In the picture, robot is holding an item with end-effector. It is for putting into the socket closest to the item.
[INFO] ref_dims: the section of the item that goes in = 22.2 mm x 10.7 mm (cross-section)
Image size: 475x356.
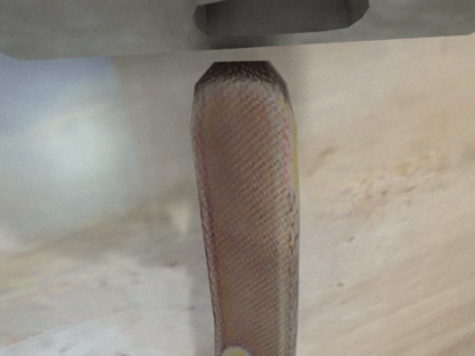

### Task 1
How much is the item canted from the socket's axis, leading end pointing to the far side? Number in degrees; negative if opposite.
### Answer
-13
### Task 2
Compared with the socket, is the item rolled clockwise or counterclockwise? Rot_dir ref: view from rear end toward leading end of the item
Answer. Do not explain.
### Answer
Counterclockwise
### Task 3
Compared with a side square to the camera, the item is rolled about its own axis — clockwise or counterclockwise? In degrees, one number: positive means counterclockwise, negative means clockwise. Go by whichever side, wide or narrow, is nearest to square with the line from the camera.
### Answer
13
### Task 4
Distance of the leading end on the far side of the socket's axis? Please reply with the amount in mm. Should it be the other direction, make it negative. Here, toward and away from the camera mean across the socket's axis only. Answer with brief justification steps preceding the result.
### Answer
Leading end at [241, 61], socket at [279, 17]
Gap along the axis ≈ 1.9 mm
Pushed straight in, it lands at [240, 50]
Its miss has a component of 29.7 px to the far side
Scale that way ≈ 1.99 px/mm
Offset = 29.7 / 1.99 = 14.9 mm
Answer: 14.9
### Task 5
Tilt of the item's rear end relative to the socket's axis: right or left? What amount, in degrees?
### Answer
Left, 2°
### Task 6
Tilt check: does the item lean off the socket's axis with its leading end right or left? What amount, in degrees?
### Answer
Right, 2°
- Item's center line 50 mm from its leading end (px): [249, 288]
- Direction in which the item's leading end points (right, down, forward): [-0.02, -0.90, -0.43]
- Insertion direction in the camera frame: [-0.05, -0.98, -0.21]
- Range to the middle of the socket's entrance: 6.9 cm
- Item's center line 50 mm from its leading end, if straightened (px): [256, 309]
